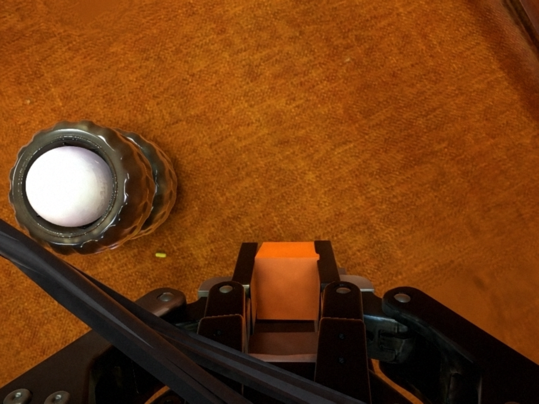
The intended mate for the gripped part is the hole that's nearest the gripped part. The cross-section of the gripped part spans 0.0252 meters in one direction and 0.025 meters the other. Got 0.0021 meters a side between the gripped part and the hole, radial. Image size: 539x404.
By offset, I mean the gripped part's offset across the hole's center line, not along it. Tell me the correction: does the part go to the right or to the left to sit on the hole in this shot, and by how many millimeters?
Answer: To the left, 4 millimeters
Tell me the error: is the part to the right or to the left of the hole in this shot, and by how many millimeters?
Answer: To the right, 4 millimeters
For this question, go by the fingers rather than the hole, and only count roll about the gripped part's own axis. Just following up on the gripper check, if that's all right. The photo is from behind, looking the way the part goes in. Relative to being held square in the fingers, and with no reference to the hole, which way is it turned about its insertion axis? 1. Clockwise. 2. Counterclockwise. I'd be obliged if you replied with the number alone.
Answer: 1
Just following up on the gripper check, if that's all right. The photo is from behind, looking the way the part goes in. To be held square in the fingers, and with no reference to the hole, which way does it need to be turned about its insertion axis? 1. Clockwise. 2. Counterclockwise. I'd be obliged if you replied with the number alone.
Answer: 2
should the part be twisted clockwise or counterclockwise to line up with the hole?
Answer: counterclockwise
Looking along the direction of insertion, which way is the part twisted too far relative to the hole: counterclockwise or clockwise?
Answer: clockwise
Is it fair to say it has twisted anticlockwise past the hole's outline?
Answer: No
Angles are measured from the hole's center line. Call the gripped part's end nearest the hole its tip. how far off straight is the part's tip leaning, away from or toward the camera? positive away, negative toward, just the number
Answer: -8.7°
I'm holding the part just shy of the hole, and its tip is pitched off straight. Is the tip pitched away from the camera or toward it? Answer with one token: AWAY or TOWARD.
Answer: TOWARD
